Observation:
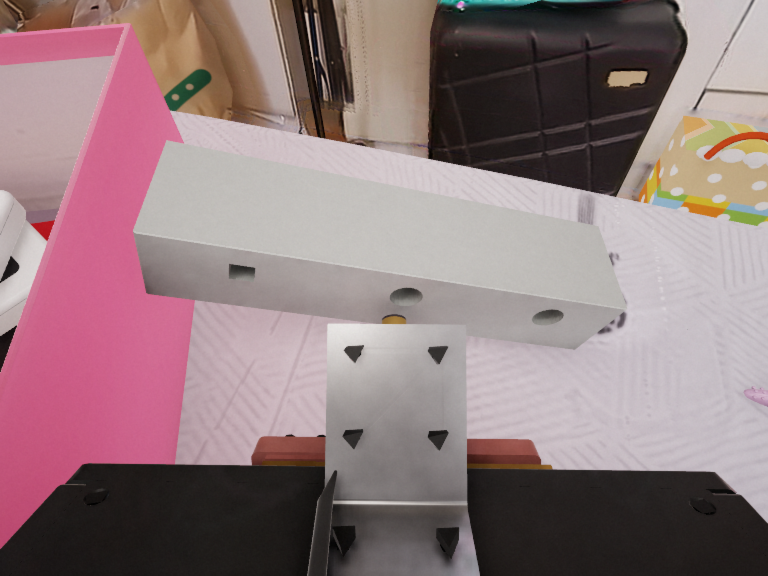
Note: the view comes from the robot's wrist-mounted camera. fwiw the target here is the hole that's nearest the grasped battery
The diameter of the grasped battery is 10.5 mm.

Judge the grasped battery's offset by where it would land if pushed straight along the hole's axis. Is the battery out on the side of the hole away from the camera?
Yes
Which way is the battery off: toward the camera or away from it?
Away from the camera, 10 mm.
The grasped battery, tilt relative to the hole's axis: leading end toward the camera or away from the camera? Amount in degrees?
Toward, 3 degrees
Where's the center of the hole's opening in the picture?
(406, 297)
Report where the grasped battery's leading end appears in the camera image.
(394, 319)
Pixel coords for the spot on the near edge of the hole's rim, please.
(406, 287)
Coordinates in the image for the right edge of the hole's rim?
(422, 296)
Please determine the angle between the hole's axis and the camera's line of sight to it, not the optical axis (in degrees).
57 degrees
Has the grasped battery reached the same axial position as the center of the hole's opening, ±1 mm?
No
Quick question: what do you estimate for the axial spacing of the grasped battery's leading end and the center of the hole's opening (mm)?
5 mm
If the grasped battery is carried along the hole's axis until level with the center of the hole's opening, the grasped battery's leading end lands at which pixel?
(393, 309)
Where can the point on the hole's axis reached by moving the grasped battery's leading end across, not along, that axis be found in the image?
(406, 306)
